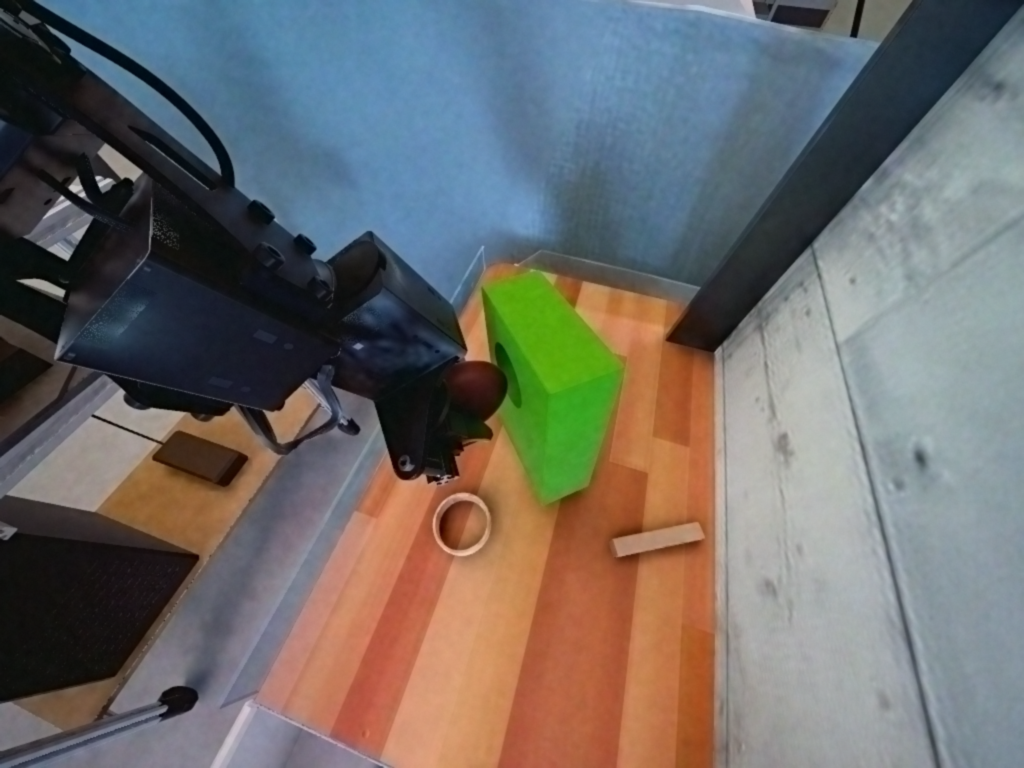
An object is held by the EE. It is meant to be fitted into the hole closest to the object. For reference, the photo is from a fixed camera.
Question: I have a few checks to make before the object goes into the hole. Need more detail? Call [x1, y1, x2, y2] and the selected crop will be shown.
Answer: [430, 320, 570, 460]
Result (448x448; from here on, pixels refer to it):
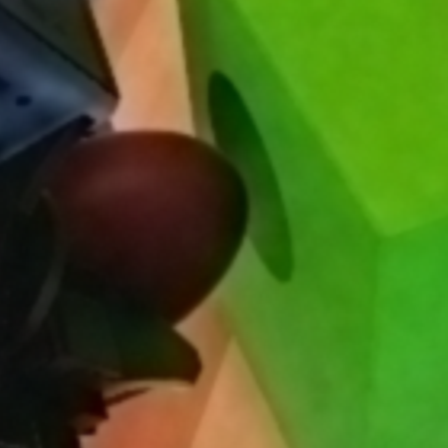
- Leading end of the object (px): (240, 174)
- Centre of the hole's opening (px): (248, 178)
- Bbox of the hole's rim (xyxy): [207, 71, 293, 283]
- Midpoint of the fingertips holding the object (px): (118, 271)
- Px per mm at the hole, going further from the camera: 1.2
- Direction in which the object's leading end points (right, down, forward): [0.89, -0.46, -0.07]
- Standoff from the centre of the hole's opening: 3.1 mm
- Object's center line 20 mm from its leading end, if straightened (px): (133, 210)
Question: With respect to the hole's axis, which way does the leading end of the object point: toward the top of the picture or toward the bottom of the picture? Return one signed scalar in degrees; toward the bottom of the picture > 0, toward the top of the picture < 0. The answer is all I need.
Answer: -9
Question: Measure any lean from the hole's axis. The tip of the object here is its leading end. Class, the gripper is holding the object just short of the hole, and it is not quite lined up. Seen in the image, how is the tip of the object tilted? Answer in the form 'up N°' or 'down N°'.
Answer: up 9°
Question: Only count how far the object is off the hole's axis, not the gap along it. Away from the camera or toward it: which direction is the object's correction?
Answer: Away from the camera.
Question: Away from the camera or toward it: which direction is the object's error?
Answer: Toward the camera.
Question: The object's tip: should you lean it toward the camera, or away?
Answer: away
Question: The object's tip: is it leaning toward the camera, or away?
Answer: toward
